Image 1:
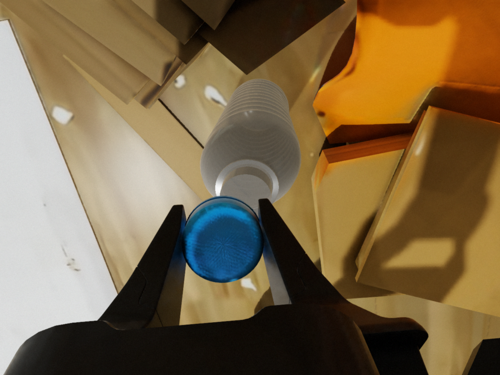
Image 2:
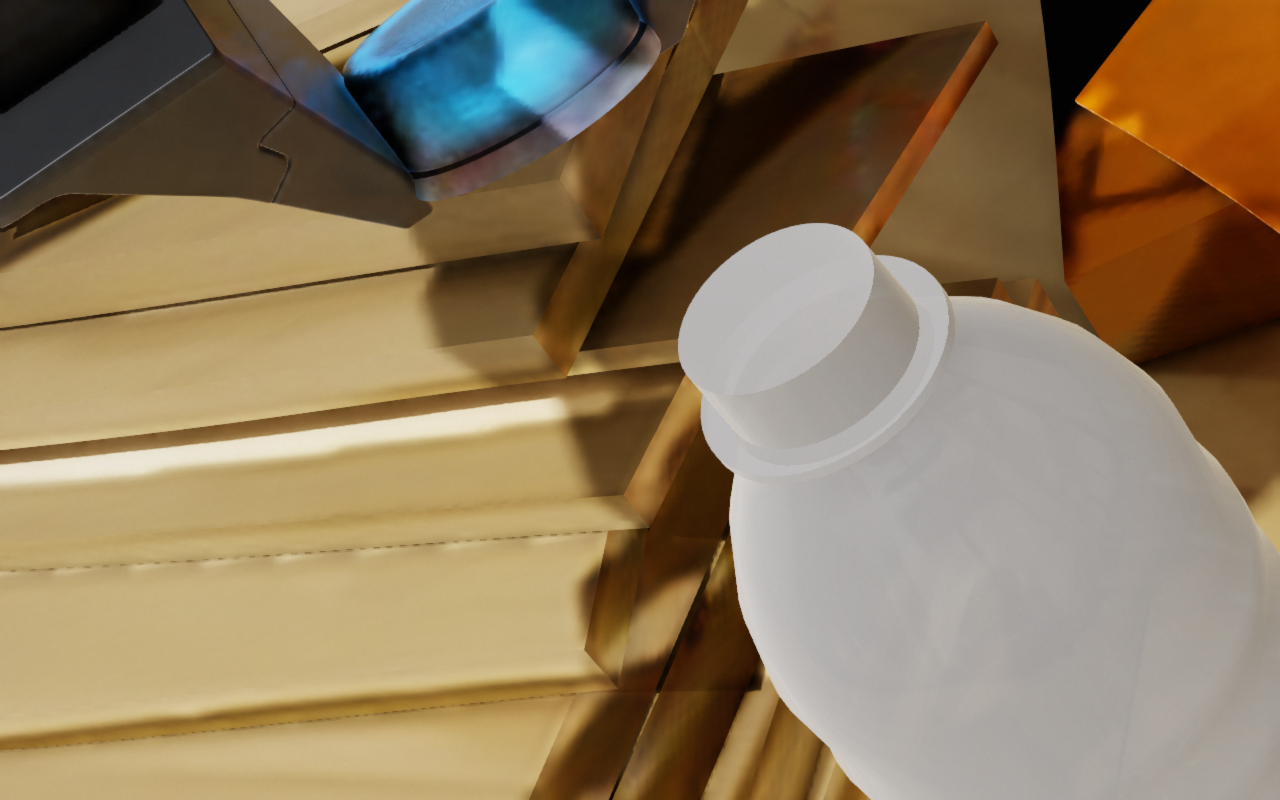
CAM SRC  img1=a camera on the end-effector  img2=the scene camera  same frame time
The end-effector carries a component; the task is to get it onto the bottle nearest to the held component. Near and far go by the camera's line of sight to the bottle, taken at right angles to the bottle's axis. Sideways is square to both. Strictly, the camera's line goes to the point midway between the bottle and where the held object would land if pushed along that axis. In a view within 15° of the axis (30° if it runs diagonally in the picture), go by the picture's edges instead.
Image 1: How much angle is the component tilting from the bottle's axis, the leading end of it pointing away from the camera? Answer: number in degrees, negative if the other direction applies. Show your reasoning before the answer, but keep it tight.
If it were straight, the component would be seen about 33° from end-on
It's seen about 14° from end-on
Its tail end leans 33 - 14 = 19° towards the camera, so its leading end points away from the camera
=> 19
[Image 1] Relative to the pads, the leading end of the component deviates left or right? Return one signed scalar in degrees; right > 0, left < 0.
-1
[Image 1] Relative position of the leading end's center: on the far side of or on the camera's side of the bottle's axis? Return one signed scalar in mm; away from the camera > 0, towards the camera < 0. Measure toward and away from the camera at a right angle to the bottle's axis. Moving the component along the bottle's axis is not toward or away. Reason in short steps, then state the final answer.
Image 1: leading end at (223, 233), bottle at (245, 197)
Image 2: leading end at (536, 117), bottle at (774, 307)
Let g be the gap along the axis, d the offset away from image 1's camera, and s the offset to the right in image 1
s ≈ -8.7 mm
In image 1 it looks 15.3 mm out along the axis: 0.46 g + 0.89 d + 0.04 s = 15.3
In image 2 it looks 32.4 mm out along the axis: 0.78 g - 0.62 d - 0.06 s = 32.4
Solving: g = 38.9 mm, d = -2.5 mm
=> -2.5
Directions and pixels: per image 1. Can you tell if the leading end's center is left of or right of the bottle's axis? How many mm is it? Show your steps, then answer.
Leading end at (223, 233), bottle at (245, 197)
Gap along the axis ≈ 38.9 mm
Pushed straight on, it lands at (228, 191)
Its miss has a component of 17.2 px left
Scale that way ≈ 1.98 px/mm
Offset = 17.2 / 1.98 = 8.7 mm
=> Left, 8.7 mm
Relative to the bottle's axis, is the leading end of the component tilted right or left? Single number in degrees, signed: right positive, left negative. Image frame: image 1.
-3
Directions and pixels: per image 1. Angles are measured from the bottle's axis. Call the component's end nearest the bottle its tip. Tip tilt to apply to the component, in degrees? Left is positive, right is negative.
-3°
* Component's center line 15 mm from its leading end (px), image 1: (223, 243)
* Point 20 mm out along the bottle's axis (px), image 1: (244, 217)
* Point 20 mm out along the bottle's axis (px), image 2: (692, 197)
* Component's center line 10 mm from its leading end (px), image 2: (488, 42)
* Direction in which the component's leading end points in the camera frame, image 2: [0.51, 0.79, 0.34]
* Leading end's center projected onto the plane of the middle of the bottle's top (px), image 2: (706, 335)
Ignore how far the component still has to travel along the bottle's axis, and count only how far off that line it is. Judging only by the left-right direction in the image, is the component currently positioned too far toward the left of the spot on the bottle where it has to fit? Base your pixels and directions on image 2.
Yes
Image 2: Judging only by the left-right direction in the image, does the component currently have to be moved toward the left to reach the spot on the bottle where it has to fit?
No
